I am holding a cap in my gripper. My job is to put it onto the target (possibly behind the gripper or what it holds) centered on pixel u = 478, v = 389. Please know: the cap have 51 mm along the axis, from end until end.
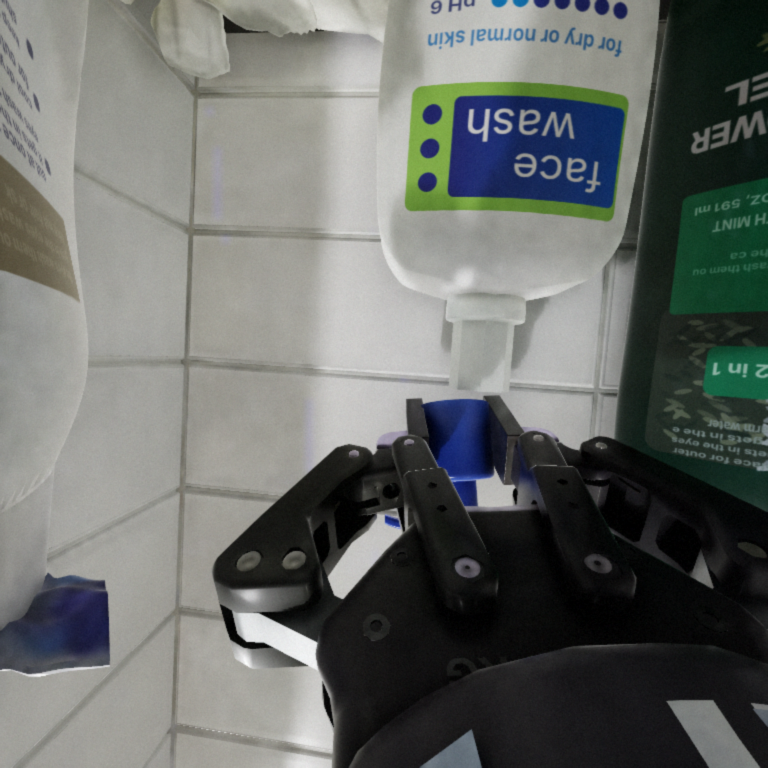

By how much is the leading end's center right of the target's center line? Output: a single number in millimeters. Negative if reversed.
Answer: -10.0
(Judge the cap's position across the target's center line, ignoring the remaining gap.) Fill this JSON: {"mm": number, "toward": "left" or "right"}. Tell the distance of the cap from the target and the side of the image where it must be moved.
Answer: {"mm": 10.0, "toward": "right"}
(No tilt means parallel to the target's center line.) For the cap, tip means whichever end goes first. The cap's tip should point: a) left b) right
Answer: b
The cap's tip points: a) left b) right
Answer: a
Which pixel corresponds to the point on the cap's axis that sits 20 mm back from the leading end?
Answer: [456, 451]
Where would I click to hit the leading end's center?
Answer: [453, 404]
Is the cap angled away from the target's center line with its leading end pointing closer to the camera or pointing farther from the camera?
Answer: Farther
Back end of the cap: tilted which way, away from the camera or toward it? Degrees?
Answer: Toward the camera, 14°
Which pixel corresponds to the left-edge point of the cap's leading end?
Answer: [418, 406]
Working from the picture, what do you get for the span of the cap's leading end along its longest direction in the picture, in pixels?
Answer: 70
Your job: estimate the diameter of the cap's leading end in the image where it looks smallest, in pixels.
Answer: 10
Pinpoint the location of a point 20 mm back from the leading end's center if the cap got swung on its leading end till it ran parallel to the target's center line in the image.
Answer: [449, 450]
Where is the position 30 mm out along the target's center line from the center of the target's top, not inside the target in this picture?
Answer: [472, 458]
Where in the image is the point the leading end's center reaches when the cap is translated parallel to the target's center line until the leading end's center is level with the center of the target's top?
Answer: [454, 388]
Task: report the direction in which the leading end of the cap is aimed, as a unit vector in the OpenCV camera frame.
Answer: [-0.03, -0.98, 0.21]
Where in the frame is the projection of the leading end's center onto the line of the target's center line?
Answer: [477, 406]
